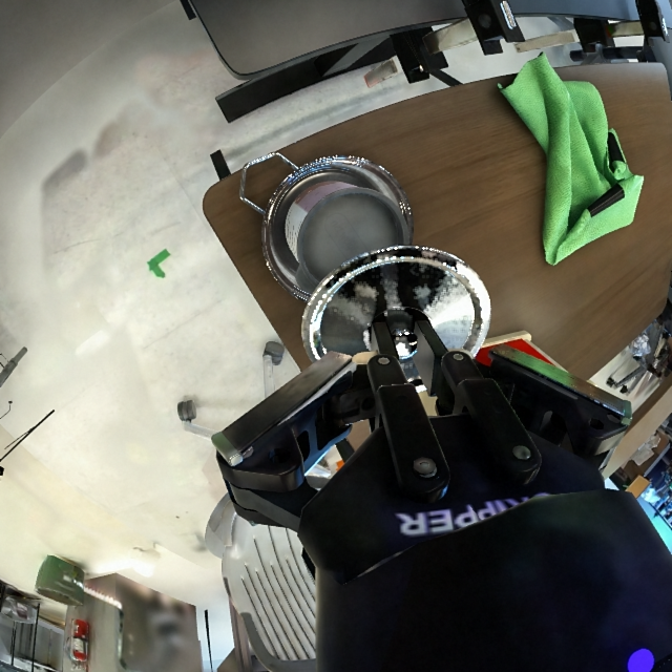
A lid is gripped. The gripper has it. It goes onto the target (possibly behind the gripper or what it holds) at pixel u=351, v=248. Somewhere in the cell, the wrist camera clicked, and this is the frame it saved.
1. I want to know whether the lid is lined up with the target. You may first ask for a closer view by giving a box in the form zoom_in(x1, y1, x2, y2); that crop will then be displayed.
zoom_in(120, 90, 500, 470)
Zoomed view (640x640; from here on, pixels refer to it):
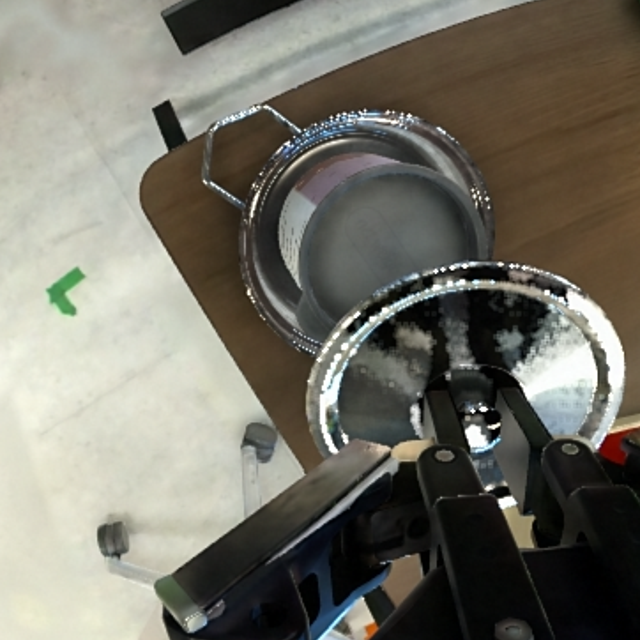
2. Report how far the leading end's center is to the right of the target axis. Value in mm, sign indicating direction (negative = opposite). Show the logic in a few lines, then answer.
Leading end at (469, 403), target at (390, 266)
Gap along the axis ≈ 36.4 mm
Pushed straight on, it lands at (428, 356)
Its miss has a component of 40.7 px to the right
Scale that way ≈ 2.77 px/mm
Offset = 40.7 / 2.77 = 14.7 mm
Answer: +14.7
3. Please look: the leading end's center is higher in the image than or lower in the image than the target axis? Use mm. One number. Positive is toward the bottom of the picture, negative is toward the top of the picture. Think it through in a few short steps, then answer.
Leading end at (469, 403), target at (390, 266)
Gap along the axis ≈ 36.4 mm
Pushed straight on, it lands at (428, 356)
Its miss has a component of 93.0 px toward the bottom of the picture
Scale that way ≈ 2.74 px/mm
Offset = 93.0 / 2.74 = 33.9 mm
Answer: +33.9
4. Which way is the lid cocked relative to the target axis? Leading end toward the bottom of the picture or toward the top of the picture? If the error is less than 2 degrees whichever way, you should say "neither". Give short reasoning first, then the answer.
Leading end at (469, 403)
10 mm back along its center line: (474, 426)
If it were straight, that would be at (483, 419)
The difference has a component of 6.0 px toward the bottom of the picture
At about 2.97 px/mm, that's 6.0 / 2.97 = 2.0 mm
Its back end leans asin(2.0 / 10) = 12° that way, so its leading end points toward the top of the picture
Answer: Up
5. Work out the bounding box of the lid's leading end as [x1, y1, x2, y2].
[329, 280, 601, 495]
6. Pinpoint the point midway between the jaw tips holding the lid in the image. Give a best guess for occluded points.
(470, 419)
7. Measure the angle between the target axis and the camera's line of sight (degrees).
23 degrees
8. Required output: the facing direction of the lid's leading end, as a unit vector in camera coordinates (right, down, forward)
[-0.01, -0.66, 0.75]
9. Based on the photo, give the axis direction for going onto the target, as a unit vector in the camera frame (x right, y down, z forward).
[-0.25, -0.48, 0.84]
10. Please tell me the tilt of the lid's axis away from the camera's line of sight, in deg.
42 degrees
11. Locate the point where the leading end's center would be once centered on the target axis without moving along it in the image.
(430, 301)
